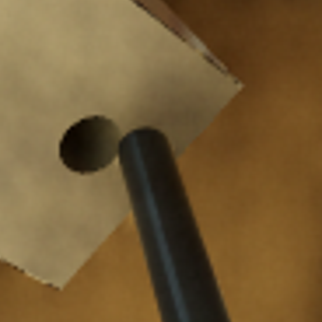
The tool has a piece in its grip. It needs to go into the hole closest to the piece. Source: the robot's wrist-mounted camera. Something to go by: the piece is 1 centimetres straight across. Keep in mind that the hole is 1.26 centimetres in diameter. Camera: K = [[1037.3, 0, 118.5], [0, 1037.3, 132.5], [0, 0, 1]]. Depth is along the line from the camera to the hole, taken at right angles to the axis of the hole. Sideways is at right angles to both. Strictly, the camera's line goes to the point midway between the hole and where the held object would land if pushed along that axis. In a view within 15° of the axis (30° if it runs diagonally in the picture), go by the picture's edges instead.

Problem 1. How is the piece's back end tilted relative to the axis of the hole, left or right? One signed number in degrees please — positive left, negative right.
11

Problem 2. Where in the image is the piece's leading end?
(141, 142)

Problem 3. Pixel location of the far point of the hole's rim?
(106, 167)

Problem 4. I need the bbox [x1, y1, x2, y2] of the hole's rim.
[59, 115, 122, 173]

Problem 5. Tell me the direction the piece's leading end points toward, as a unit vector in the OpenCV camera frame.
[-0.16, -0.57, 0.81]

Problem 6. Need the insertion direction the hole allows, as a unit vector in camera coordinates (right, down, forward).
[-0.34, -0.49, 0.81]

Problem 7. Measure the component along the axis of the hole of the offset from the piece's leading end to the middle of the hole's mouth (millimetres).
7.8 mm

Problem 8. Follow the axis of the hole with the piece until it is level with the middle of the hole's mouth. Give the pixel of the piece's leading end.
(127, 122)

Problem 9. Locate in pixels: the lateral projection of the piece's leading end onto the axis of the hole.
(104, 166)

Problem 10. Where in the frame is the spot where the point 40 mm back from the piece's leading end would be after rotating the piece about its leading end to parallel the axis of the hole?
(233, 272)

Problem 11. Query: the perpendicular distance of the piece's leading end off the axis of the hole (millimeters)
8.1 mm
